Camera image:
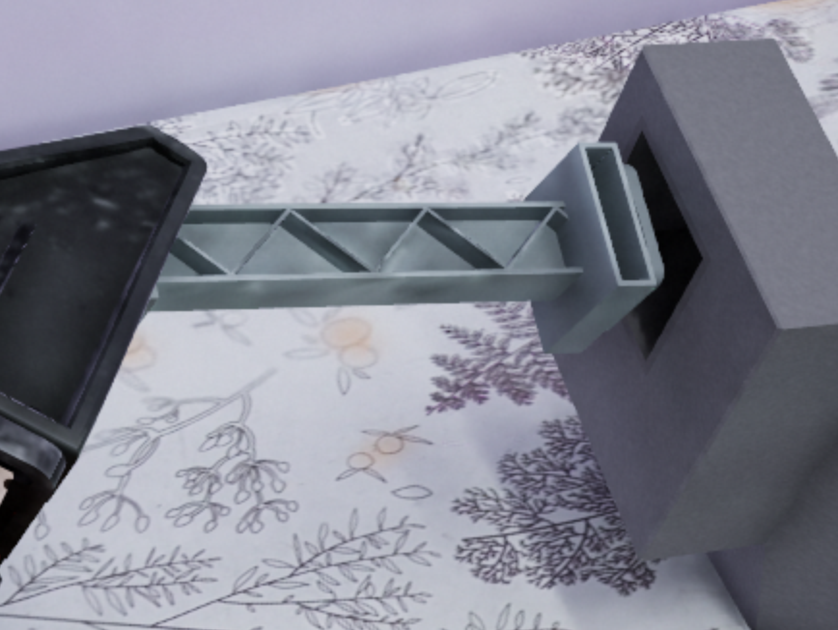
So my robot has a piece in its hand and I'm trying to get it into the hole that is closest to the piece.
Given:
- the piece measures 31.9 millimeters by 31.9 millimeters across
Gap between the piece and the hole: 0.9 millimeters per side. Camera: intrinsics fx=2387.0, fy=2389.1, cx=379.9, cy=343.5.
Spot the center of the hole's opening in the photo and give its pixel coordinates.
[643, 246]

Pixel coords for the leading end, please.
[619, 248]

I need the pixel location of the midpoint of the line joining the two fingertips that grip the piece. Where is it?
[92, 181]

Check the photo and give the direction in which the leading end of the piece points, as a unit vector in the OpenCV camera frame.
[0.89, -0.03, 0.45]

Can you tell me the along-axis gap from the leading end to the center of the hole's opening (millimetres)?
5.8 mm

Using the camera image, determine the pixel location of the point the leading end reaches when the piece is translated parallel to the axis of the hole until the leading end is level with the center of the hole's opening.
[643, 246]

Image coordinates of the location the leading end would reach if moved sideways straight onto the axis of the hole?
[618, 249]

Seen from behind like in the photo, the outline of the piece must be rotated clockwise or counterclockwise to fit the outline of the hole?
counterclockwise

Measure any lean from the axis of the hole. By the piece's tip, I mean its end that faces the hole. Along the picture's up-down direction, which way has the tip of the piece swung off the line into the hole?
Downward

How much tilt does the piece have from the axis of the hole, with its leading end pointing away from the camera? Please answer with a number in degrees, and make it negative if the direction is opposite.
5

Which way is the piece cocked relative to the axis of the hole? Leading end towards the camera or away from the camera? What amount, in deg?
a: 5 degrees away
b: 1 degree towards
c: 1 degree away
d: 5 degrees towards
a

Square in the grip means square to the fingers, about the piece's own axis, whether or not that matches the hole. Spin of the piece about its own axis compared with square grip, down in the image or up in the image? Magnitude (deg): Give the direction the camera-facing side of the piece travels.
down, 2 degrees
